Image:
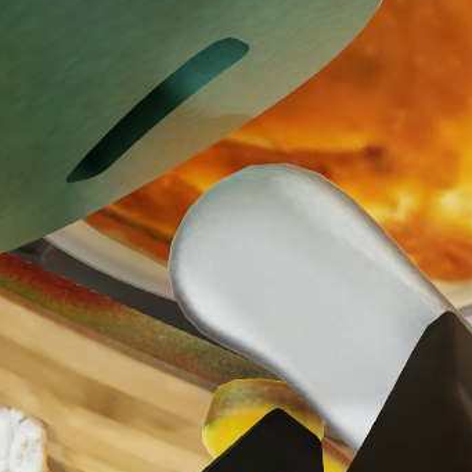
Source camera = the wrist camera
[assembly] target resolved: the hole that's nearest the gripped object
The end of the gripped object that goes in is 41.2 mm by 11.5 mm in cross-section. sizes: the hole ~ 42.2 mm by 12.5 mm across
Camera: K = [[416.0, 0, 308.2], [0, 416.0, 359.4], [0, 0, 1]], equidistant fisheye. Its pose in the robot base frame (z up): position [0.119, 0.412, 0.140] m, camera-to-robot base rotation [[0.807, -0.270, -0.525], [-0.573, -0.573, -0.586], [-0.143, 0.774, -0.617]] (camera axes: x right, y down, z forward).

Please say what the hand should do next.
Tilt the gripped object's rear end 13° to the left, pivoting on its leading end. Roll it 10° clockwise, as seen from its rear end. Shift the gripped object 0.5 mm to the left. Then slide it straight in.

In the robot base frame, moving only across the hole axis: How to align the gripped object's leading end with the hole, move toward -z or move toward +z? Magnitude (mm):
-z, 0.1 mm

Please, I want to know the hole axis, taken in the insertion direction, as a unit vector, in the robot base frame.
[0.00, 0.93, -0.37]

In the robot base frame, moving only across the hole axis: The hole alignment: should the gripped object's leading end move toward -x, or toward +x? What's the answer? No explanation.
-x

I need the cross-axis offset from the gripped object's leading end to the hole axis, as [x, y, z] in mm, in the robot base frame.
[-0.7, 0.0, -0.1]

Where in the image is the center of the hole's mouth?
(147, 114)

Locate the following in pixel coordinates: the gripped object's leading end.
(199, 199)

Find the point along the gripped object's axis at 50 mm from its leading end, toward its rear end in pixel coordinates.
(379, 393)

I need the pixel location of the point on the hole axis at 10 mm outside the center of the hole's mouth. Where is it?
(173, 159)

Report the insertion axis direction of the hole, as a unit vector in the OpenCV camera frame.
[-0.48, -0.82, -0.32]

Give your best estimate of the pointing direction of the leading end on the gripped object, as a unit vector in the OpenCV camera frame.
[-0.65, -0.68, -0.33]

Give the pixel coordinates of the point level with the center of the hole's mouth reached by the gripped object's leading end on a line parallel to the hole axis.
(149, 112)
